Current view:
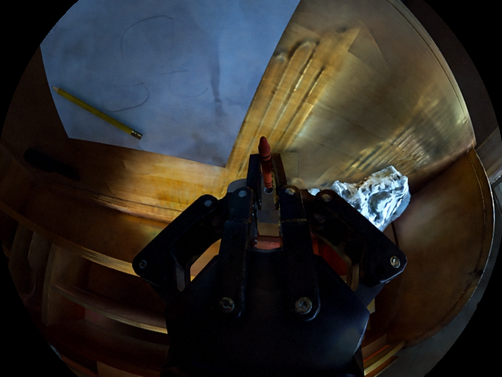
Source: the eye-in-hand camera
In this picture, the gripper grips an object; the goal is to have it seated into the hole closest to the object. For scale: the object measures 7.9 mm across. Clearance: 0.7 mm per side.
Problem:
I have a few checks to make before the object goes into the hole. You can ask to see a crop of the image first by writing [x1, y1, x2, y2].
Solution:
[220, 130, 320, 230]
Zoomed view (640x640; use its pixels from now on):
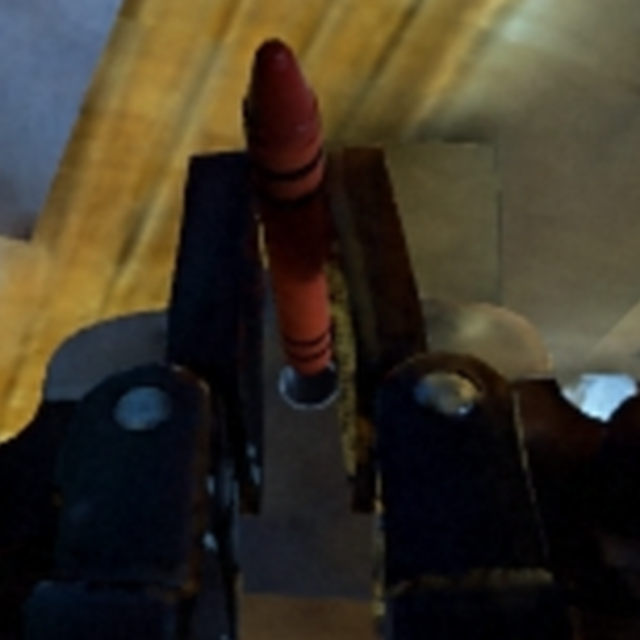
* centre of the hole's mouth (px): (309, 382)
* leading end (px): (307, 353)
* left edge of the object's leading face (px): (284, 356)
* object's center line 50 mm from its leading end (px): (292, 218)
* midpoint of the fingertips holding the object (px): (292, 216)
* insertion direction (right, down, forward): [0.14, 0.53, 0.83]
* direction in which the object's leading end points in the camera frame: [0.13, 0.30, 0.94]
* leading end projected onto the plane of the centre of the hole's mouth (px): (310, 383)
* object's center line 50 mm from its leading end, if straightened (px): (281, 132)
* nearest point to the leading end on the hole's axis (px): (306, 352)
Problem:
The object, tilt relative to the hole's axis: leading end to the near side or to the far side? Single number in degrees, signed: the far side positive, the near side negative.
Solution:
15
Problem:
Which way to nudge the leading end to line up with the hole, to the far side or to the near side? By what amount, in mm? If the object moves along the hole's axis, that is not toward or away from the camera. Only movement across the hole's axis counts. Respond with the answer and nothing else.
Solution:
far side, 0.2 mm
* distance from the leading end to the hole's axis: 0.3 mm
